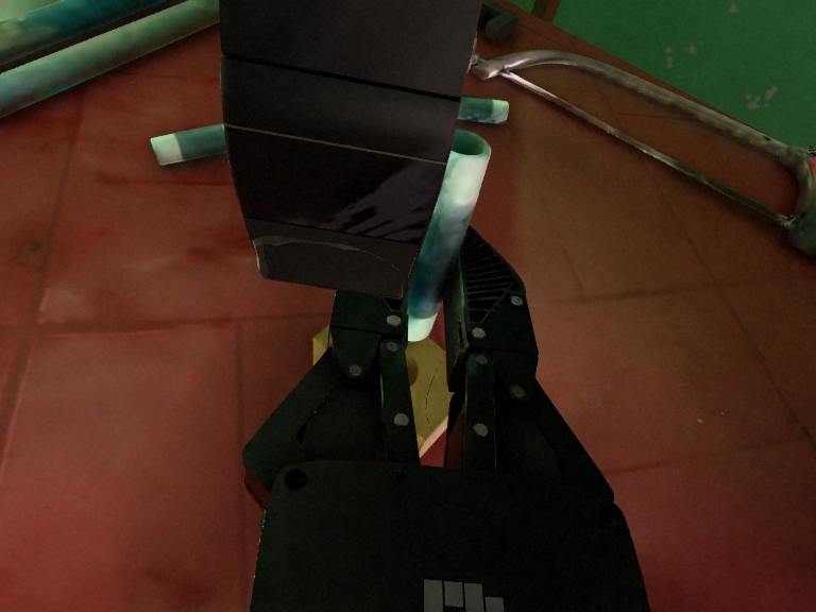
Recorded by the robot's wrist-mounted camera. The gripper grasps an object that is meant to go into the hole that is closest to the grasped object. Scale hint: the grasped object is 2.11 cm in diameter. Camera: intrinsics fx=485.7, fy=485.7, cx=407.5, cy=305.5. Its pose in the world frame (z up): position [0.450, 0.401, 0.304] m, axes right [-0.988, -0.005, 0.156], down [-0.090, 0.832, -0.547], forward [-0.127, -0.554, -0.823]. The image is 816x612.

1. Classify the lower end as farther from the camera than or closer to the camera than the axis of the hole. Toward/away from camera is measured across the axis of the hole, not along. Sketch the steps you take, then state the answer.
Lower end at (409, 325), hole at (396, 369)
Gap along the axis ≈ 33.7 mm
Pushed straight in, it lands at (399, 358)
Its miss has a component of 11.1 px farther from the camera
Scale that way ≈ 1.73 px/mm
Offset = 11.1 / 1.73 = 6.4 mm
So: farther

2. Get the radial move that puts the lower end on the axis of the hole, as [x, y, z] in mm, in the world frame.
[1.5, 6.2, 0.0]

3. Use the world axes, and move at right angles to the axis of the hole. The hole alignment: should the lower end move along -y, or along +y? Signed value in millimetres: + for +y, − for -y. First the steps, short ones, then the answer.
Move right ≈ 0.1 mm, along [-0.97, 0.25, 0.00]
Move farther from the camera ≈ -6.4 mm, along [-0.25, -0.97, 0.00]
y: 0.1 × 0.25 + -6.4 × -0.97 = 6.2 mm
So: 6.2

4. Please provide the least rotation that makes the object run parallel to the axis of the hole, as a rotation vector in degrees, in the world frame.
[-10, 2, 0]

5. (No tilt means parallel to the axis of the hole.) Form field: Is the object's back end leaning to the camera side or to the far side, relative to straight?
The back end leans 10° to the far side.

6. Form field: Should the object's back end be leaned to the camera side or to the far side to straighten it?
The back end should be leaned 10° to the camera side.

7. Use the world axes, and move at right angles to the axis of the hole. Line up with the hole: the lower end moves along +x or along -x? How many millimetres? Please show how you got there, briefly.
Move right ≈ 0.1 mm, along [-0.97, 0.25, 0.00]
Move farther from the camera ≈ -6.4 mm, along [-0.25, -0.97, 0.00]
x: 0.1 × -0.97 + -6.4 × -0.25 = 1.5 mm
So: 1.5 mm +x
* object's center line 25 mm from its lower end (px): (420, 287)
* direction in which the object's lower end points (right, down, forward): [-0.18, 0.68, 0.71]
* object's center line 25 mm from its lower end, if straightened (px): (419, 295)
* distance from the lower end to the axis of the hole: 6.4 mm
